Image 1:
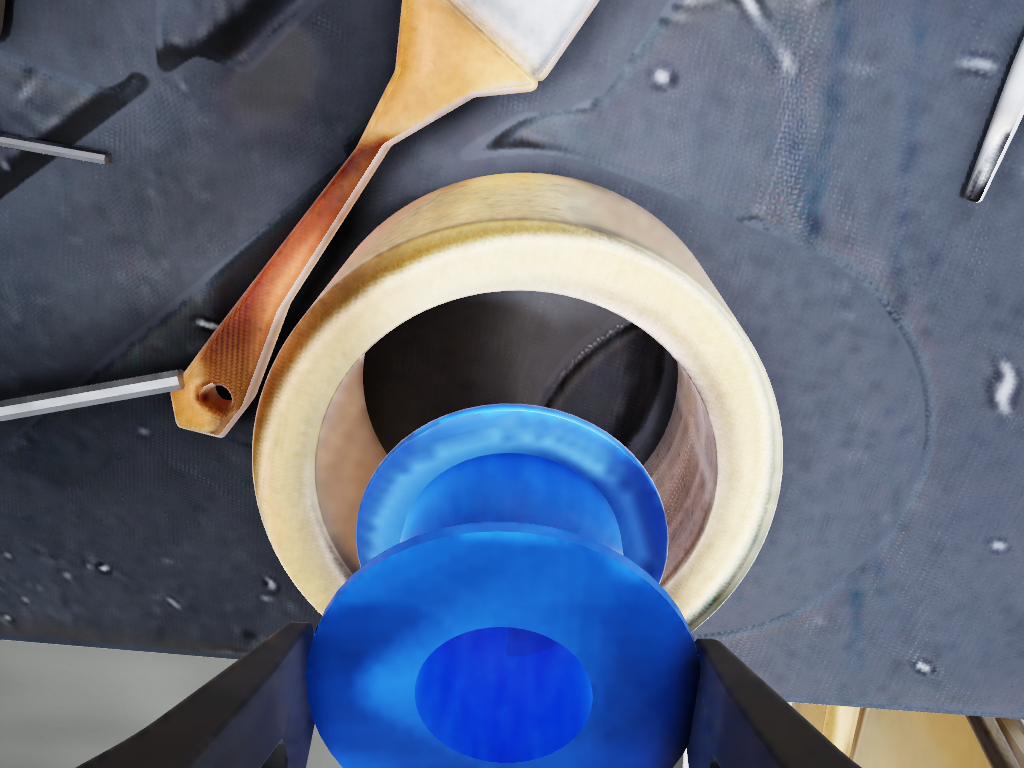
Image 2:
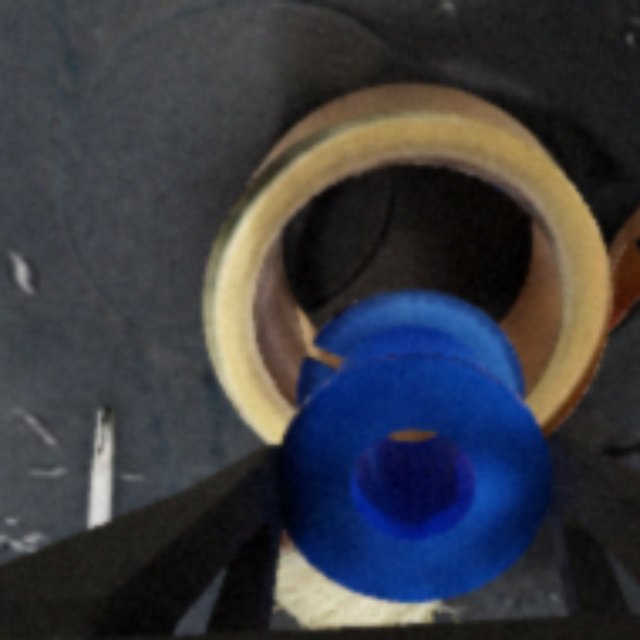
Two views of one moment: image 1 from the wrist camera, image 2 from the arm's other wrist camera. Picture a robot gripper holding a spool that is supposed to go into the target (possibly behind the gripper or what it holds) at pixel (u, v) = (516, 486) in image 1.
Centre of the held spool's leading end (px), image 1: [511, 541]
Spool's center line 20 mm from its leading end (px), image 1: [508, 623]
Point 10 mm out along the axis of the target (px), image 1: [515, 512]
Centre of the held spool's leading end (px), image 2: [411, 395]
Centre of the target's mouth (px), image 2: [408, 315]
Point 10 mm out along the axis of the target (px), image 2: [408, 332]
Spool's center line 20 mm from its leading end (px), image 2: [412, 444]
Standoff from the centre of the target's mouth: 29.0 mm
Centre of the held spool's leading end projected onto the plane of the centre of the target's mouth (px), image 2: [410, 337]
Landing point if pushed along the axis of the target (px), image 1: [515, 458]
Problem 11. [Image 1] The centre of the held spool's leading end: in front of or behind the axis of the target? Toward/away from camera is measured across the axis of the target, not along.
In front
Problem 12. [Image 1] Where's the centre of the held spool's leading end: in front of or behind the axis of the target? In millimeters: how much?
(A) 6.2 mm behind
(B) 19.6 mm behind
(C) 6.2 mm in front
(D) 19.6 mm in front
C
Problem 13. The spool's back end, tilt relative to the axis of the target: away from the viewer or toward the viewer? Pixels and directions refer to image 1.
Away
